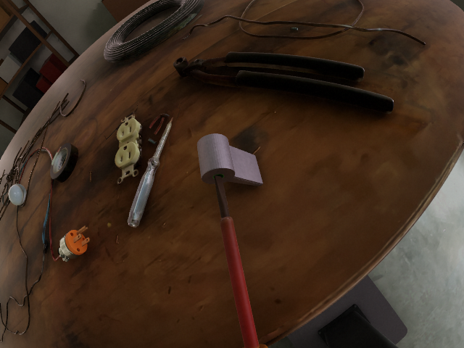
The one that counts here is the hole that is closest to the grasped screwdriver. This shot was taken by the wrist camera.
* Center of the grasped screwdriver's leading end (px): (217, 176)
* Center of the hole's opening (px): (218, 176)
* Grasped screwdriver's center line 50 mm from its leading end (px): (231, 246)
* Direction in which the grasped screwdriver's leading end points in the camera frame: [-0.19, -0.87, 0.45]
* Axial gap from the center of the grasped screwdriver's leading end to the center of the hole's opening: 1 mm
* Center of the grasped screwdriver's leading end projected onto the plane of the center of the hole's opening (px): (217, 174)
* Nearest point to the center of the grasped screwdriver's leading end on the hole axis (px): (218, 178)
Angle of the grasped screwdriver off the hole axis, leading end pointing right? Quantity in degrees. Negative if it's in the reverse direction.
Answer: -0.2
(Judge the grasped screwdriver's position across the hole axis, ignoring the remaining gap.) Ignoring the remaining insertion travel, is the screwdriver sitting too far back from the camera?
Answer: No.
